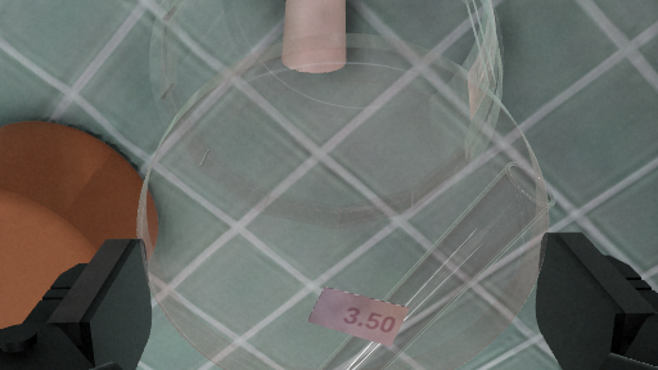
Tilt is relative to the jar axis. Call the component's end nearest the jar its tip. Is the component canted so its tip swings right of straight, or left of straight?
Left

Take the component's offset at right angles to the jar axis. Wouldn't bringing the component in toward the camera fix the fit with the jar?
Yes

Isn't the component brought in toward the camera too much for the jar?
No

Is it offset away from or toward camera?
Away

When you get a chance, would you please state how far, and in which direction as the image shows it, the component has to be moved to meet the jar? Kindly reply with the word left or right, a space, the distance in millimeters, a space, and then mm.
left 11 mm

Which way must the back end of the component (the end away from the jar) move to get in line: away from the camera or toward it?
Away from the camera
